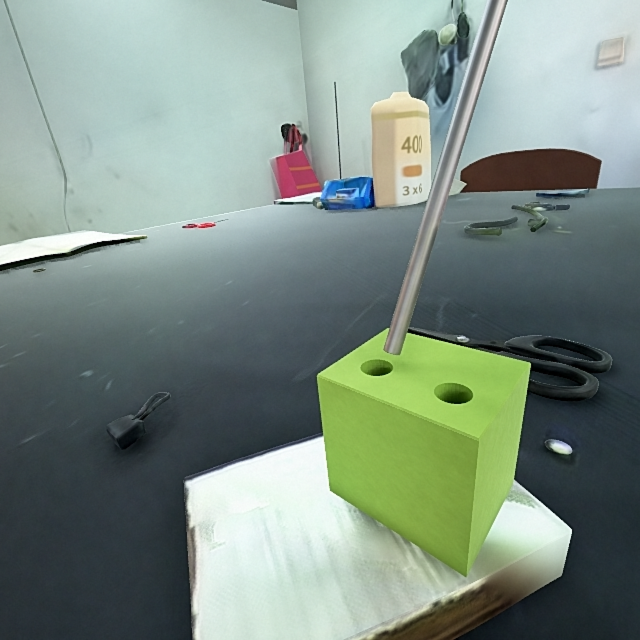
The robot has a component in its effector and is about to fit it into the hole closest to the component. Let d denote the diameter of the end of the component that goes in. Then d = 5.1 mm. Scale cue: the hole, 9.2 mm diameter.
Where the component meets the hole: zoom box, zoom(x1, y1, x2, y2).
zoom(310, 240, 470, 400)
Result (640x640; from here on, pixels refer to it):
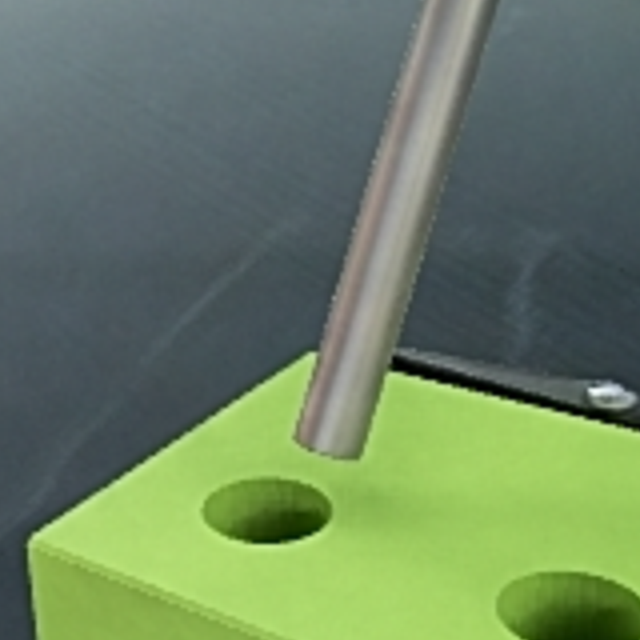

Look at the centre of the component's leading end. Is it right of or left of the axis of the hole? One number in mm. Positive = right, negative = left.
4.3

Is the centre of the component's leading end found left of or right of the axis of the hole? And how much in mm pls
Right, 4.3 mm

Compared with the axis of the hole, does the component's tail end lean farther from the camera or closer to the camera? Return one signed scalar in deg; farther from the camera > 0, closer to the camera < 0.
16

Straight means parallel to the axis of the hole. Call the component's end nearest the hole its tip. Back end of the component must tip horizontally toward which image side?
Left

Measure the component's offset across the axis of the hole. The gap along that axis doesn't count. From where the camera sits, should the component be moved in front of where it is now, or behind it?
in front

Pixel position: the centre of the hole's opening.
(266, 509)

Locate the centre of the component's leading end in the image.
(326, 449)

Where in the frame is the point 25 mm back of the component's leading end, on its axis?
(430, 106)

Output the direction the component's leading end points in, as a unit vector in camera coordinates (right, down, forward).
[-0.25, 0.95, 0.16]

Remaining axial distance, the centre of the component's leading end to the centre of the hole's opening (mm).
3.0 mm

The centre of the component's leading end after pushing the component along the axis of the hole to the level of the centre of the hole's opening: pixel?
(327, 486)

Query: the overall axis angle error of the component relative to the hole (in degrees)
24 degrees
